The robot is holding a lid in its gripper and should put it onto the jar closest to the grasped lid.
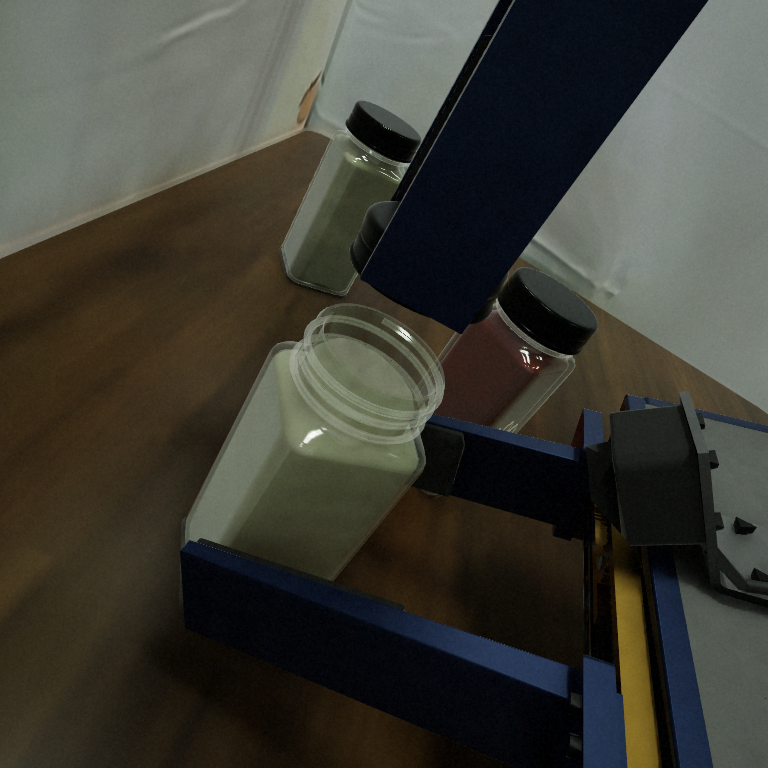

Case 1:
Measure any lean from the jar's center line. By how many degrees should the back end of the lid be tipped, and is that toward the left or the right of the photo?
7°, toward the right.
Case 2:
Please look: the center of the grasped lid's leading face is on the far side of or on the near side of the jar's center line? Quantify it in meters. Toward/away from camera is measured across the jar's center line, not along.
0.0240 m to the far side
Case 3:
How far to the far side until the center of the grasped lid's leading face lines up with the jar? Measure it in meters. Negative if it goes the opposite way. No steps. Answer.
-0.0240
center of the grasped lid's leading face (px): [420, 279]
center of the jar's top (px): [384, 349]
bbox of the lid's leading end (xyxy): [348, 239, 490, 325]
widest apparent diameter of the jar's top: 147 px
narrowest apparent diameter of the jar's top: 73 px
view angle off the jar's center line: 60°
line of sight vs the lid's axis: 68°
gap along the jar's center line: 0.0105 m
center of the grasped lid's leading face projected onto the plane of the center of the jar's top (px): [401, 309]
